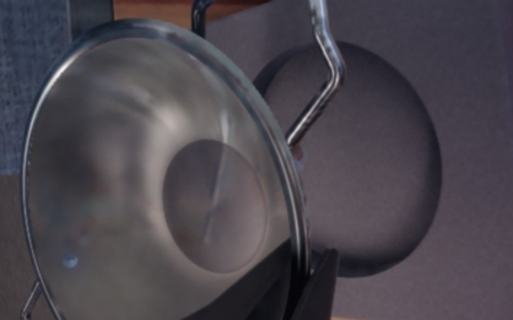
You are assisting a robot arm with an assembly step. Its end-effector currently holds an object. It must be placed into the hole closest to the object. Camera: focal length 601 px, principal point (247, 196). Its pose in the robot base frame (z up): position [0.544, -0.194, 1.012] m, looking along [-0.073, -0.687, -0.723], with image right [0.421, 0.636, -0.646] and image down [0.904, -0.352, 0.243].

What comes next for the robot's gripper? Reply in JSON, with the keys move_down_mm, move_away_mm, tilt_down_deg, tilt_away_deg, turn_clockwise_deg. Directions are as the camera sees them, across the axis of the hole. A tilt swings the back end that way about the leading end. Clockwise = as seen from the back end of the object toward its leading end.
{"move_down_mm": 0.0, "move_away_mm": -7.3, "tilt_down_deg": 3, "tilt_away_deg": 5, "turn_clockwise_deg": 0}
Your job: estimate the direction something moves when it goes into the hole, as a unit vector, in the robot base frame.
[0.00, 0.00, -1.00]
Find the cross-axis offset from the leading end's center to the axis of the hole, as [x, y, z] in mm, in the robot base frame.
[0.8, 7.3, 0.0]
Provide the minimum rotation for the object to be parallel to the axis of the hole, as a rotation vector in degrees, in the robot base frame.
[6, 2, 0]
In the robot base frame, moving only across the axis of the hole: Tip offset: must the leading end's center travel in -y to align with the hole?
no
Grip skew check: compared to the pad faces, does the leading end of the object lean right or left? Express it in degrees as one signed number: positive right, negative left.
+19
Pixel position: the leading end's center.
(212, 205)
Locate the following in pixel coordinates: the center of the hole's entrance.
(325, 164)
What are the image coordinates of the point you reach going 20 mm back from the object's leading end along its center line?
(162, 219)
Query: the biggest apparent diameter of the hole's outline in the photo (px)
242 px
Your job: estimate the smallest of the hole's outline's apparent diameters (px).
200 px
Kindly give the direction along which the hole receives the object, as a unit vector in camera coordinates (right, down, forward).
[0.65, -0.24, 0.72]
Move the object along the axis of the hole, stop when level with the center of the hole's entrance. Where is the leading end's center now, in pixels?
(309, 170)
